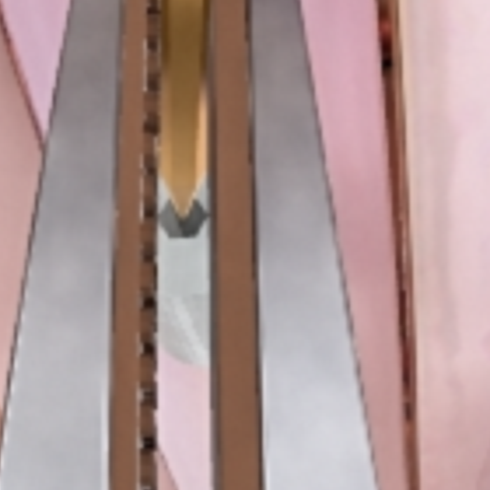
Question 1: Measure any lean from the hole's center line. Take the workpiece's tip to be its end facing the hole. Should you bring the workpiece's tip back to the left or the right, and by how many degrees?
The right, 9°
